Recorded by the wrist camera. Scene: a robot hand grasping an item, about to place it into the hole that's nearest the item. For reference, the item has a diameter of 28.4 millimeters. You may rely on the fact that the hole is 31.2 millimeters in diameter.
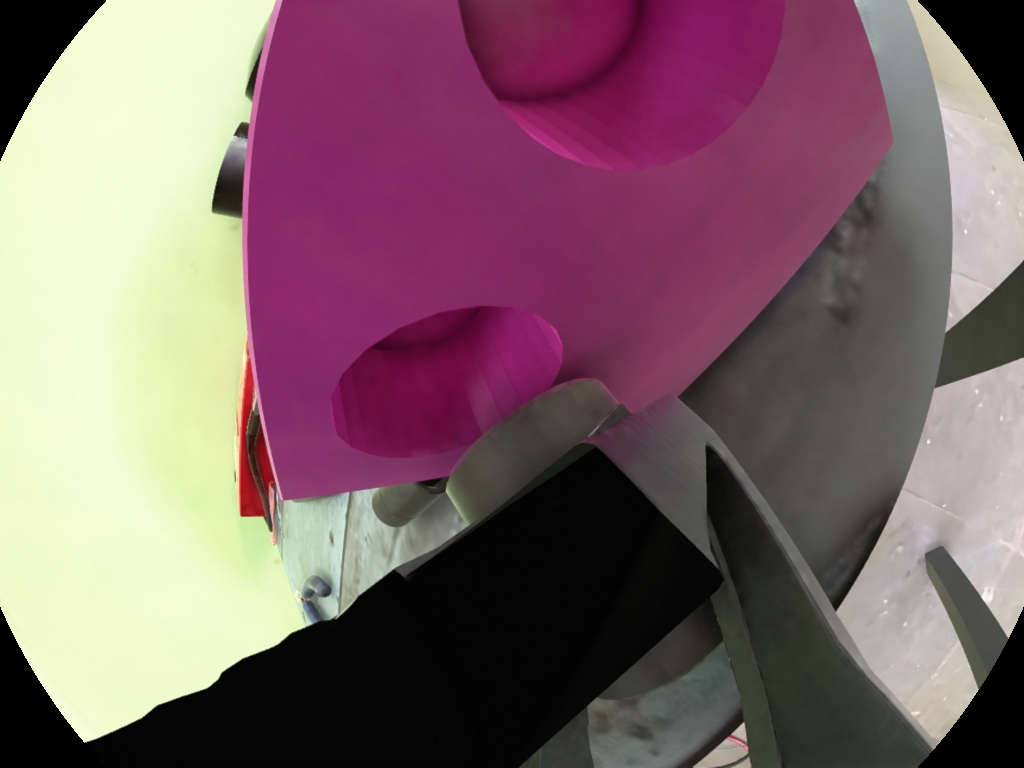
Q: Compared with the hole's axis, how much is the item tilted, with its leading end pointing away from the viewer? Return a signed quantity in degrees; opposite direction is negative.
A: -6
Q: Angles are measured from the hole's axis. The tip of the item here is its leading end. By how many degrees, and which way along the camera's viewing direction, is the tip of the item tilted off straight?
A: 6° toward the camera
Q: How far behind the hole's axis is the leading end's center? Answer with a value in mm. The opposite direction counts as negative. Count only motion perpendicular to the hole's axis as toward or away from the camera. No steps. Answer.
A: 12
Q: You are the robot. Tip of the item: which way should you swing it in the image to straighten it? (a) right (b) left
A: a
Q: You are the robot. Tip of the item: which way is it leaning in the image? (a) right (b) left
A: b
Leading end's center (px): [523, 437]
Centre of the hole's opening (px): [452, 398]
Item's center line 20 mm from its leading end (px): [602, 544]
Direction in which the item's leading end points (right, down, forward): [-0.56, -0.74, 0.37]
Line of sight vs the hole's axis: 59 degrees
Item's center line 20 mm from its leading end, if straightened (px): [580, 558]
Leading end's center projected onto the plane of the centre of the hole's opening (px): [513, 415]
